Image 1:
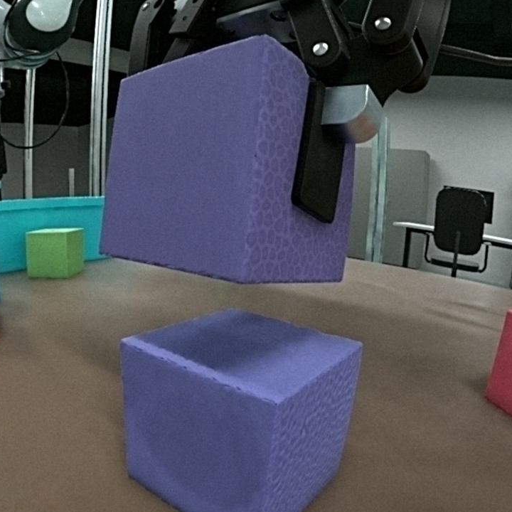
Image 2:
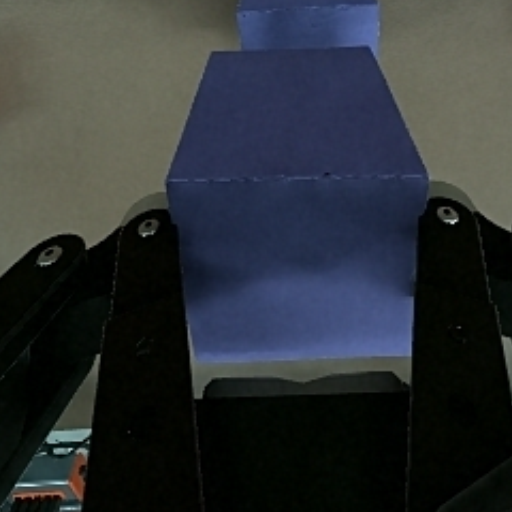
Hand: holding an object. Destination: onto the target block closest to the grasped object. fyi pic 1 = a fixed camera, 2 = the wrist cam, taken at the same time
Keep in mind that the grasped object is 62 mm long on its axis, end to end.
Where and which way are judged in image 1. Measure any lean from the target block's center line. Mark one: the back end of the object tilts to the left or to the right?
right
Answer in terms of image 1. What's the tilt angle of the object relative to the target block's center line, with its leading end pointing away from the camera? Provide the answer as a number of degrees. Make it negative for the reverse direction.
-5
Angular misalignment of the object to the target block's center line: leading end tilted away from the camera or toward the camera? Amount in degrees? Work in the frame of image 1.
5° toward
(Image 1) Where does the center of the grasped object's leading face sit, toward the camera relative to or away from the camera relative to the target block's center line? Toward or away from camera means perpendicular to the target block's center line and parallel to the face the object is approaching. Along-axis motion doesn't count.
away
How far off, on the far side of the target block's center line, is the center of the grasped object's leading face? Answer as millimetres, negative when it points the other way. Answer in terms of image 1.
2.6
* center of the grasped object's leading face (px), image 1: (223, 267)
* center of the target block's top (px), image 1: (247, 340)
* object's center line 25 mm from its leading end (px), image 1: (232, 192)
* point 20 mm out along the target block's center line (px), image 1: (251, 282)
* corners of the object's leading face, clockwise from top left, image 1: (96, 254), (214, 258), (343, 283), (241, 286)
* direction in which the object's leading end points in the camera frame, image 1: [-0.11, 0.98, 0.19]
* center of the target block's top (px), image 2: (311, 67)
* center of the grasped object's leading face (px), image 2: (293, 113)
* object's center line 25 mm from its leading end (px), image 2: (295, 161)
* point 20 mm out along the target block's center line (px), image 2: (315, 98)
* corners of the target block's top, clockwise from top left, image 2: (235, 13), (381, 3), (377, 115), (250, 124)
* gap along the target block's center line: 23.9 mm
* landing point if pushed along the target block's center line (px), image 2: (291, 75)
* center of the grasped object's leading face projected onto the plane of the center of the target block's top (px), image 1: (220, 336)
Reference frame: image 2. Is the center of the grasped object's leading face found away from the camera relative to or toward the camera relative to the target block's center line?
away
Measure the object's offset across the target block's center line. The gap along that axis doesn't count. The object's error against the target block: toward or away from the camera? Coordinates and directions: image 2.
Away
